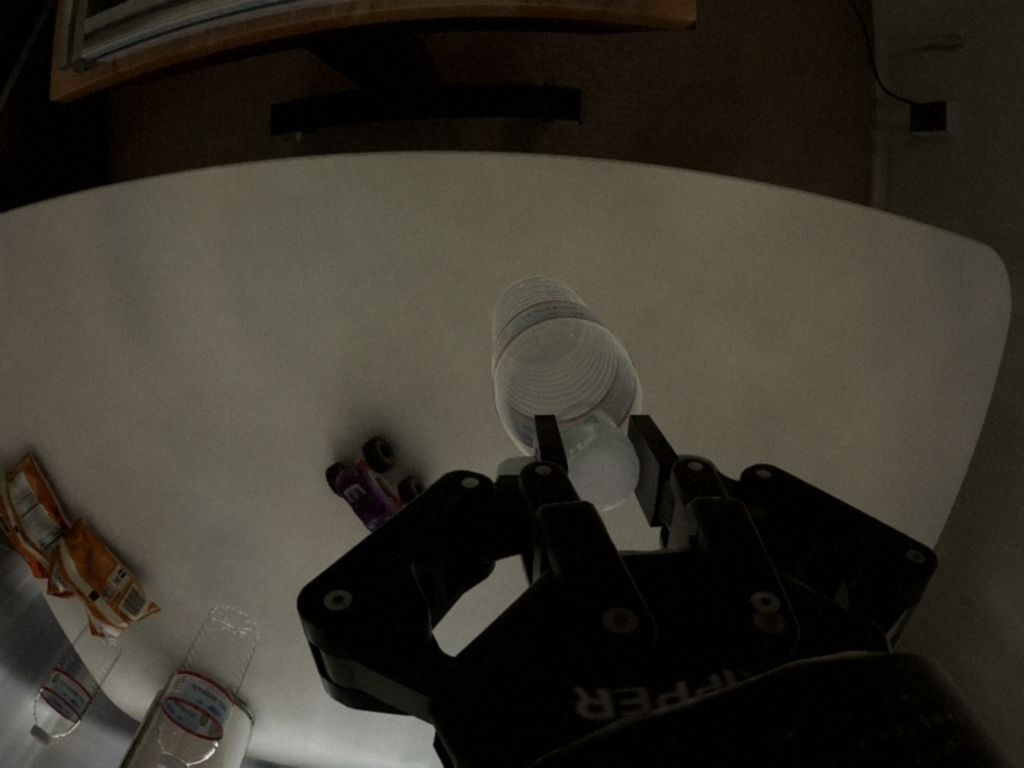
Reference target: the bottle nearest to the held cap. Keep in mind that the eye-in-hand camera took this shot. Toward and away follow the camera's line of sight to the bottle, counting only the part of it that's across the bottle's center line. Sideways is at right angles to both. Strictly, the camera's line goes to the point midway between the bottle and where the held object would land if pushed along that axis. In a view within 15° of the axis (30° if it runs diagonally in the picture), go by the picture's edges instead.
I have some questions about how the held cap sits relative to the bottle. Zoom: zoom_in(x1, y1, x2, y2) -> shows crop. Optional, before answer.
zoom_in(520, 390, 660, 530)
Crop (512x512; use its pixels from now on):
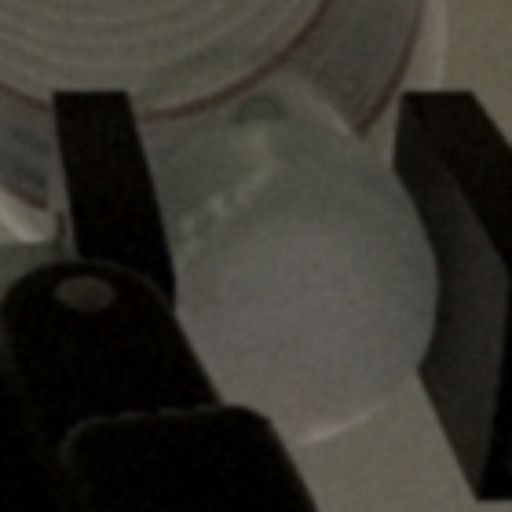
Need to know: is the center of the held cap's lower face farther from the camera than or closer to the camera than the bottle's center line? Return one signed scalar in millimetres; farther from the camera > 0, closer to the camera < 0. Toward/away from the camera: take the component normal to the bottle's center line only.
1.9
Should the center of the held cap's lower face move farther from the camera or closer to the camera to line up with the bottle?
Closer
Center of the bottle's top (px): (256, 230)
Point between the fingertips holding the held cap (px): (252, 181)
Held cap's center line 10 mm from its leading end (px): (284, 314)
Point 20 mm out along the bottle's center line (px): (298, 343)
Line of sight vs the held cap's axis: 30 deg
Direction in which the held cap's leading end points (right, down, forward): [-0.02, -0.34, 0.94]
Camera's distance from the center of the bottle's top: 16.9 cm
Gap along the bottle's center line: 2.3 mm
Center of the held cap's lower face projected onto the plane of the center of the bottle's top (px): (260, 247)
